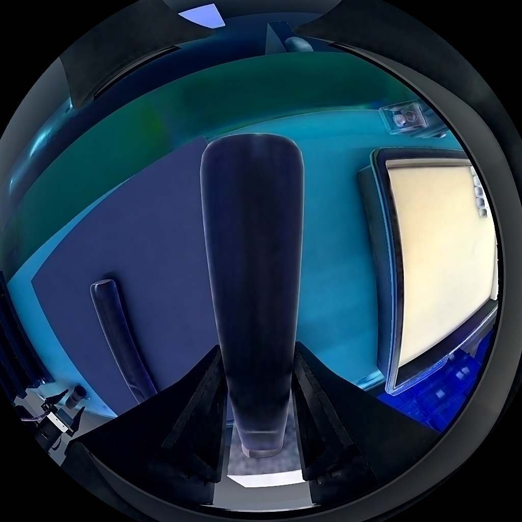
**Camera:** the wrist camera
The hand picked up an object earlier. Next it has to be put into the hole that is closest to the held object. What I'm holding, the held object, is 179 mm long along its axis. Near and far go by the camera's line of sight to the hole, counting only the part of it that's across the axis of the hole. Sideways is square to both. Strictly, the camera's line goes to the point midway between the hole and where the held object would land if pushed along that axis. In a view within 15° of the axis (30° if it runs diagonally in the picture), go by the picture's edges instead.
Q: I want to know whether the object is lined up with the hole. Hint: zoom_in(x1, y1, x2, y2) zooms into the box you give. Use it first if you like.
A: zoom_in(140, 320, 310, 490)
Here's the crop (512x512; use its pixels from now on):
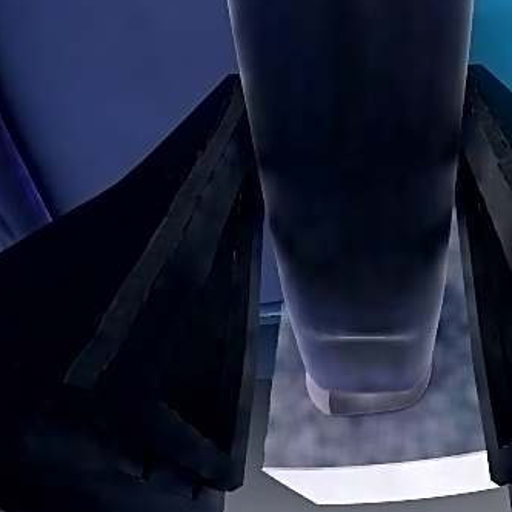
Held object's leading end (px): (366, 348)
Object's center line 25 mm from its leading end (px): (365, 312)
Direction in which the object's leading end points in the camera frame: [0.02, 0.95, 0.31]
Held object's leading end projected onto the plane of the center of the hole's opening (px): (373, 357)
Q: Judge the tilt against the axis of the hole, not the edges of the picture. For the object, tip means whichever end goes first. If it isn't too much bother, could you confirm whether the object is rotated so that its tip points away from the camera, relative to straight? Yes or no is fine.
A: Yes
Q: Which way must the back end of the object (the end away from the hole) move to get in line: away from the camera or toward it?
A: Away from the camera
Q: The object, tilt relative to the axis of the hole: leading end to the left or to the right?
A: Left
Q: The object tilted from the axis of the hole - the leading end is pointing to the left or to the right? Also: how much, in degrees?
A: 9.9° left
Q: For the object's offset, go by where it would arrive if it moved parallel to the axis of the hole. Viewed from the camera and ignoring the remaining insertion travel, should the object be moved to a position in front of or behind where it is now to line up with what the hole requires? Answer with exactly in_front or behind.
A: in_front
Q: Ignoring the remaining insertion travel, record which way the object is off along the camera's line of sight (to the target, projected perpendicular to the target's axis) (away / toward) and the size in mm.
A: Away, 2 mm
